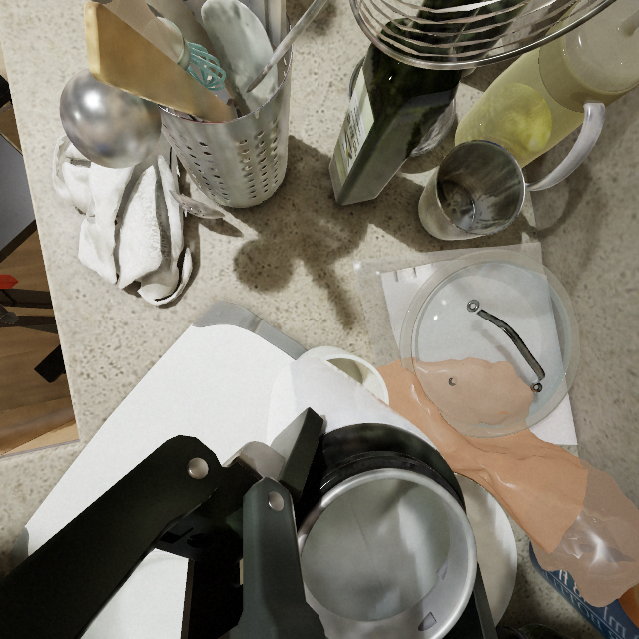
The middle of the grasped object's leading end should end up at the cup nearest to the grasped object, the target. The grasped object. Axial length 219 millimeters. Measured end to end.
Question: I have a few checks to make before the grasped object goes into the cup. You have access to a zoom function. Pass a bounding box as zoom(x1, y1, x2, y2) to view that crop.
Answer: zoom(130, 280, 450, 600)
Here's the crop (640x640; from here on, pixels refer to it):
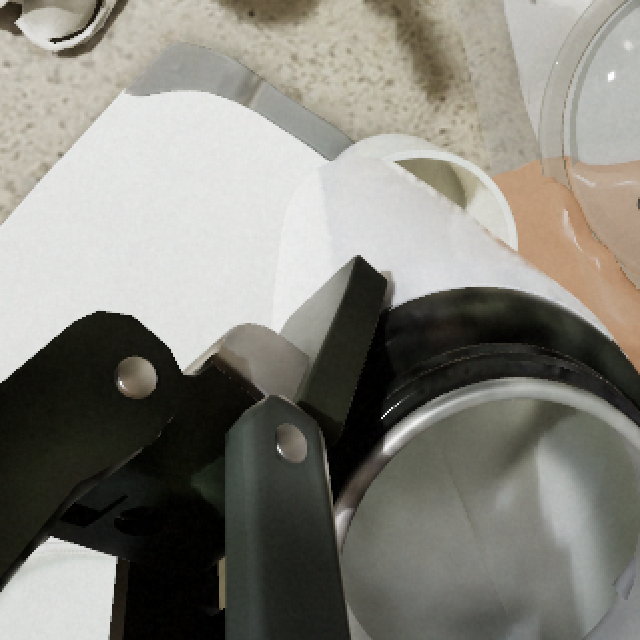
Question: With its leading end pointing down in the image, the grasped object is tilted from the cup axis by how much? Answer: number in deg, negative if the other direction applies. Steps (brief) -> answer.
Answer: Leading end at (359, 232)
50 mm back along its center line: (373, 261)
If it were straight, that would be at (371, 260)
The difference has a component of 0.8 px down in the image
At about 2.64 px/mm, that's 0.8 / 2.64 = 0.3 mm
Its back end leans asin(0.3 / 50) = 0° that way
Final answer: 0
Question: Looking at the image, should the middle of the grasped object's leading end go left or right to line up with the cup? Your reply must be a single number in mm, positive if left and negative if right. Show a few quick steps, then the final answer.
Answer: Leading end at (359, 232), cup at (421, 250)
Gap along the axis ≈ 3.6 mm
Pushed straight in, it lands at (359, 230)
Its miss has a component of 61.8 px left
Scale that way ≈ 2.16 px/mm
Offset = 61.8 / 2.16 = 28.6 mm
Final answer: -28.6
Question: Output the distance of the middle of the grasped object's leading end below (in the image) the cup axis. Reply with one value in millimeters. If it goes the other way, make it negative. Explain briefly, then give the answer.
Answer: Leading end at (359, 232), cup at (421, 250)
Gap along the axis ≈ 3.6 mm
Pushed straight in, it lands at (359, 230)
Its miss has a component of 21.4 px up in the image
Scale that way ≈ 2.18 px/mm
Offset = 21.4 / 2.18 = 9.8 mm
Final answer: -9.8
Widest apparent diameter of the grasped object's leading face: 155 px
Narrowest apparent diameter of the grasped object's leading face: 150 px
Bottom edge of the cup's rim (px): (421, 343)
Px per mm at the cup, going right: 2.1
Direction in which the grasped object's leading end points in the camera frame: [-0.13, 0.00, 0.99]
